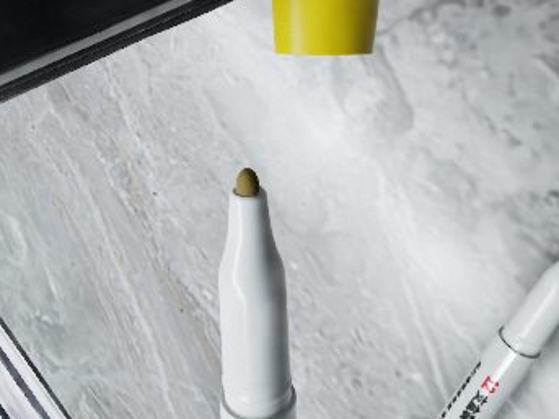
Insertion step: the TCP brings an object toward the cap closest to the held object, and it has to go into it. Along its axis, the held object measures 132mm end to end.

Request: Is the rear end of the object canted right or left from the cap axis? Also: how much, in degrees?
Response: 2 deg right
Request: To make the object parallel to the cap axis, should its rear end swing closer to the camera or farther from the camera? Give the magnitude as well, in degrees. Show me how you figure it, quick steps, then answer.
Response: Leading end at (246, 168)
30 mm back along its center line: (256, 380)
If it were straight, that would be at (244, 413)
The difference has a component of 29.2 px farther from the camera
At about 4.58 px/mm, that's 29.2 / 4.58 = 6.4 mm
Its rear end leans asin(6.4 / 30) = 12° that way, so its leading end points closer to the camera
=> 12 deg closer
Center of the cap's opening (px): (323, 53)
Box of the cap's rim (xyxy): [280, 52, 366, 55]
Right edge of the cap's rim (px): (366, 53)
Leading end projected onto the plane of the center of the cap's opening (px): (248, 55)
